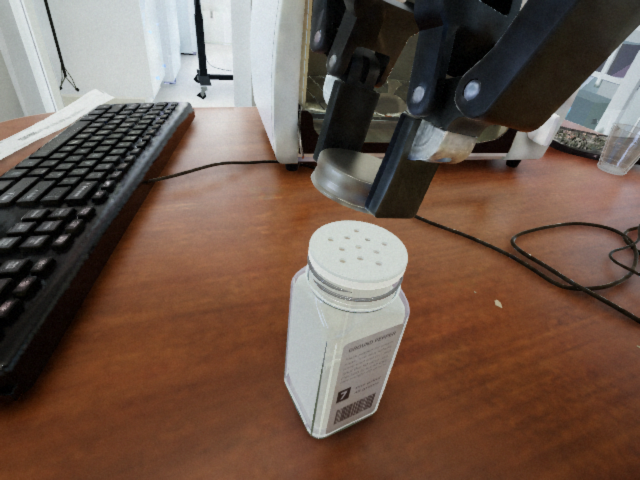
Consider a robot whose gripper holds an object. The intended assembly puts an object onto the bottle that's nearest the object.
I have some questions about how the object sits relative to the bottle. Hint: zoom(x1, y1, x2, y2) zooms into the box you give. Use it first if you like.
zoom(240, 110, 420, 290)
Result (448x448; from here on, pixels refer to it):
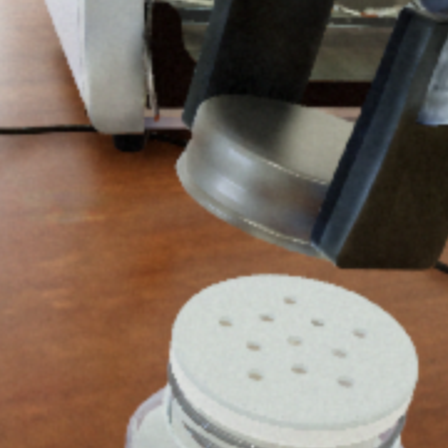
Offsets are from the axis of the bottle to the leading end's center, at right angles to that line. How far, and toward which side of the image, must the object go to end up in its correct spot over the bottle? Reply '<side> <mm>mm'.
right 4mm
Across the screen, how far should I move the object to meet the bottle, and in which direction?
4 mm to the right
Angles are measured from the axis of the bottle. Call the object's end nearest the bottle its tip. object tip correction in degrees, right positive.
9
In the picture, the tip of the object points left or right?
left
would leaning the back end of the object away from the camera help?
no
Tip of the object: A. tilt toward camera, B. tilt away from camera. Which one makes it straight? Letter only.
B
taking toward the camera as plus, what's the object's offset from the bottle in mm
-26 mm
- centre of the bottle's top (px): [295, 340]
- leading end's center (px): [296, 203]
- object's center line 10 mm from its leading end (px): [316, 151]
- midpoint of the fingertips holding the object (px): [294, 202]
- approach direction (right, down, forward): [-0.10, 0.81, 0.58]
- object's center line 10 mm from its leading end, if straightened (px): [306, 152]
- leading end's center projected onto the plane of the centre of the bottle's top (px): [287, 255]
